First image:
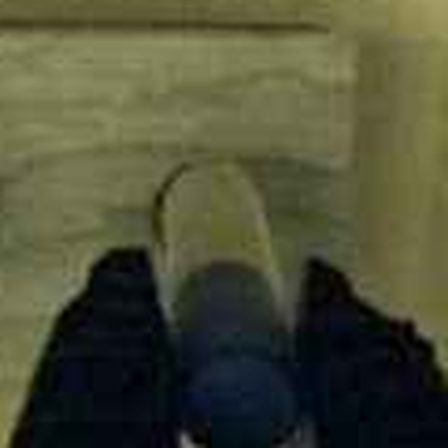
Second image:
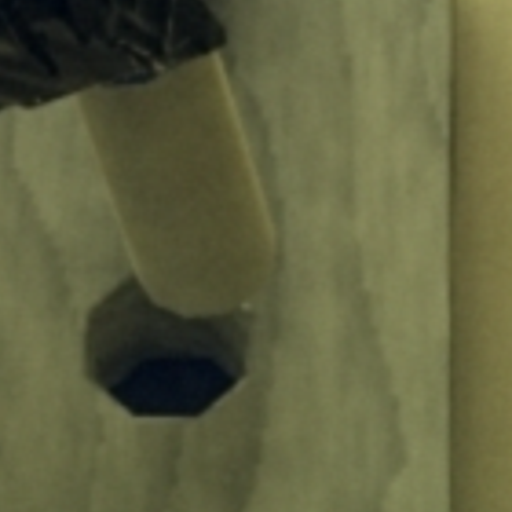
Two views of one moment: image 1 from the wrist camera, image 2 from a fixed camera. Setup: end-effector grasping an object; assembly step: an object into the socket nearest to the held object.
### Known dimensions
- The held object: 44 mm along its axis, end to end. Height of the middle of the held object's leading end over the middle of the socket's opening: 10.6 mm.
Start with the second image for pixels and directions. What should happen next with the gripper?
Swing the object's back end 7 degrees right and 2 degrees to the near side, pivoting on its leading end. Shift the object 3 mm left. Then guide it straight in.
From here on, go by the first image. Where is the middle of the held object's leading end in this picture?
(211, 206)
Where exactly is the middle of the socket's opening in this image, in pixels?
(204, 216)
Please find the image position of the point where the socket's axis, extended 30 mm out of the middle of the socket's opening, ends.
(229, 284)
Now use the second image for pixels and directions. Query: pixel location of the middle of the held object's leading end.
(206, 258)
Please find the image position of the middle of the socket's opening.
(168, 343)
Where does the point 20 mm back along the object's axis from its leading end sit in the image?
(149, 86)
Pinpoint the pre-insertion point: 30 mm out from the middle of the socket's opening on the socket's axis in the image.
(143, 100)
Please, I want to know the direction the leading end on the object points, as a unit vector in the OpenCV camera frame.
[0.17, 0.50, 0.85]
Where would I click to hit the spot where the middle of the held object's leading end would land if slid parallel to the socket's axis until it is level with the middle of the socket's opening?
(213, 340)
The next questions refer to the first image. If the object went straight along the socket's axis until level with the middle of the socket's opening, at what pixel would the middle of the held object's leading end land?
(203, 187)
